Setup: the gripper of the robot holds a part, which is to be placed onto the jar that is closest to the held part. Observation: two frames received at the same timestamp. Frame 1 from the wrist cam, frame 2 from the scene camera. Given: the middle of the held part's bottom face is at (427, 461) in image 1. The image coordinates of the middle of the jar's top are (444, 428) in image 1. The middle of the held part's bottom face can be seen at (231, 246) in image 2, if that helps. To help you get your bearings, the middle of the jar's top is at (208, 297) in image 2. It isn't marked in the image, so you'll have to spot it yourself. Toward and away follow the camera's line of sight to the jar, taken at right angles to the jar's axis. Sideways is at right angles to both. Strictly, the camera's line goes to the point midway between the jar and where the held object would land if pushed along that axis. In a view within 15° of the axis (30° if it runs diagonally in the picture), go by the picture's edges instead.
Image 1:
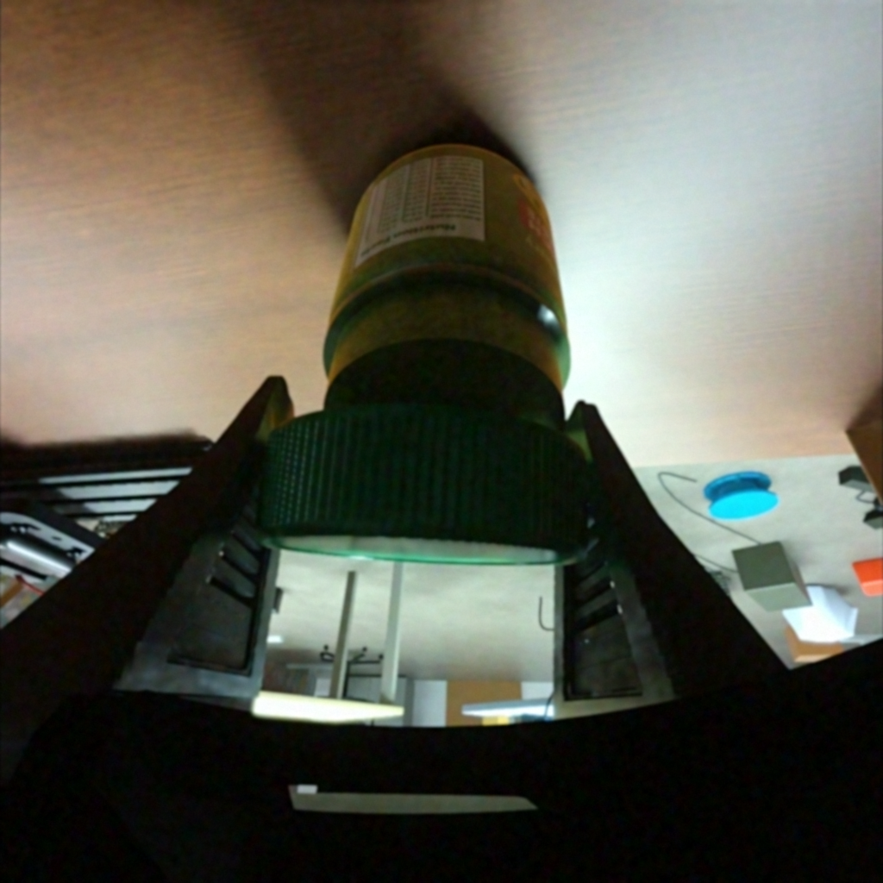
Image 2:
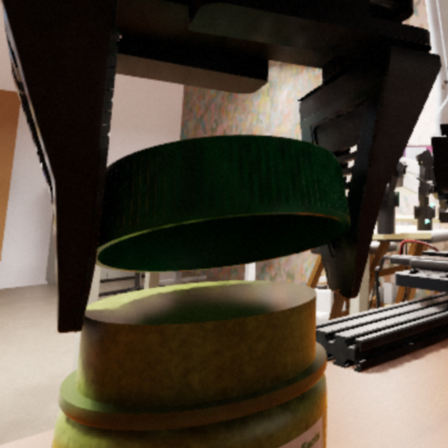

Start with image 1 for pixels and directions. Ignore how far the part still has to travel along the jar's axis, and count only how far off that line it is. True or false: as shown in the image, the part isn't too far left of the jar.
False

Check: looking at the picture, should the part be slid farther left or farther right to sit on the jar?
Farther right

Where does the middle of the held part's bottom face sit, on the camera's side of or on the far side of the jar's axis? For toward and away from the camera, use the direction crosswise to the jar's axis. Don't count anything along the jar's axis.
Camera's side

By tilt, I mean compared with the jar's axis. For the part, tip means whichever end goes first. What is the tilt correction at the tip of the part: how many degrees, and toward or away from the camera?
17° away from the camera

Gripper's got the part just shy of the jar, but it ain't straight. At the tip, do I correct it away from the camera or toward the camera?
Away
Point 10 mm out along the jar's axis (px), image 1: (442, 462)
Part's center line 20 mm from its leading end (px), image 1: (421, 554)
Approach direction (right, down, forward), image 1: [0.04, -0.82, 0.57]
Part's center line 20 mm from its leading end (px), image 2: (228, 178)
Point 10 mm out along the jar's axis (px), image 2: (211, 260)
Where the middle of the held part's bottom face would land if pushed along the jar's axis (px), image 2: (228, 299)
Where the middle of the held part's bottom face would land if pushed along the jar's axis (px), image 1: (431, 410)
